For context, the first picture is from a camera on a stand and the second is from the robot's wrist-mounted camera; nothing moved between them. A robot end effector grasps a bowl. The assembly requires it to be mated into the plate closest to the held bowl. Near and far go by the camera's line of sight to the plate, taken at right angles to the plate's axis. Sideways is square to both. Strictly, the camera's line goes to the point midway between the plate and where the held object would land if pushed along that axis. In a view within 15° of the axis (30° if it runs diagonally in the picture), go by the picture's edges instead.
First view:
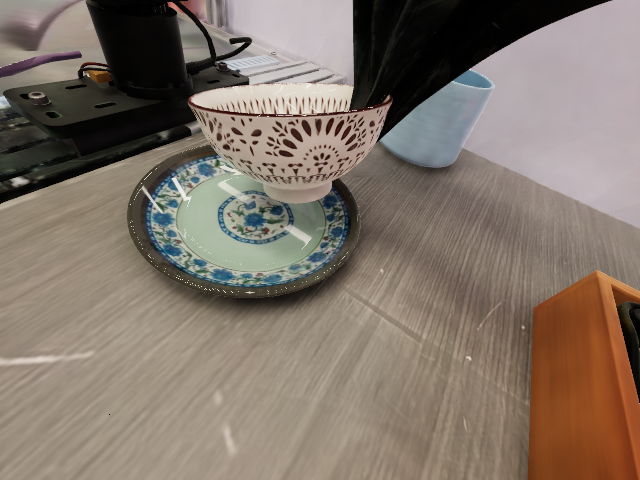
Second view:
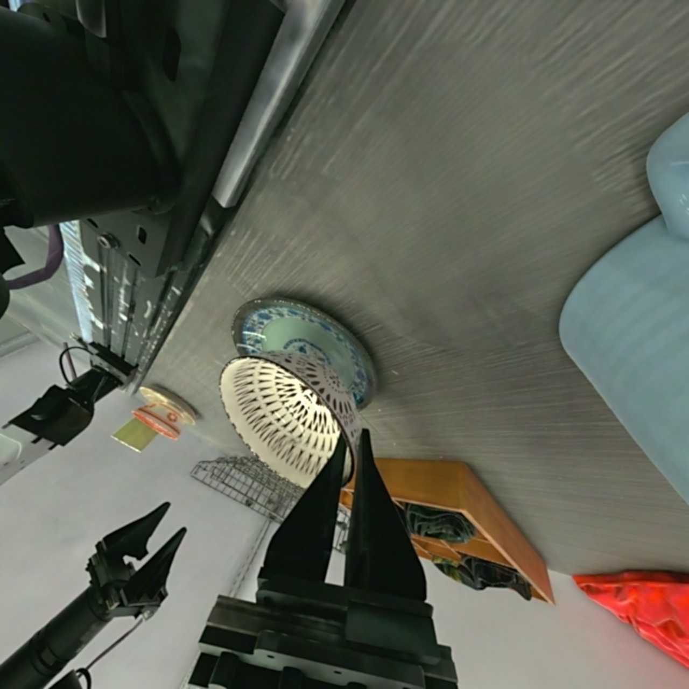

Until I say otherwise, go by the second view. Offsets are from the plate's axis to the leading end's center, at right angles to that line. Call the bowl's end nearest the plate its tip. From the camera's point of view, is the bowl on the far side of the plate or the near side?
The near side

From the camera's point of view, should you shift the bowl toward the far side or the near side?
The far side

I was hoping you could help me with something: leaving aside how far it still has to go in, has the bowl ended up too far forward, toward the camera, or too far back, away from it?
forward

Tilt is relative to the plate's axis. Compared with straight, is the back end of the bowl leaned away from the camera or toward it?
Toward the camera

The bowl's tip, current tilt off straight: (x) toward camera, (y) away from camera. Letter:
y

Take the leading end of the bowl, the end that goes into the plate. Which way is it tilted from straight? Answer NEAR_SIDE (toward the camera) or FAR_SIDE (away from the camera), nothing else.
FAR_SIDE

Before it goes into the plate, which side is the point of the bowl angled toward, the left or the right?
It's angled toward the right.

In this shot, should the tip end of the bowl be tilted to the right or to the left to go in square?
It should be tilted to the left.

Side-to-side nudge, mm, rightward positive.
-26.7 mm

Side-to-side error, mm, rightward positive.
26.7 mm
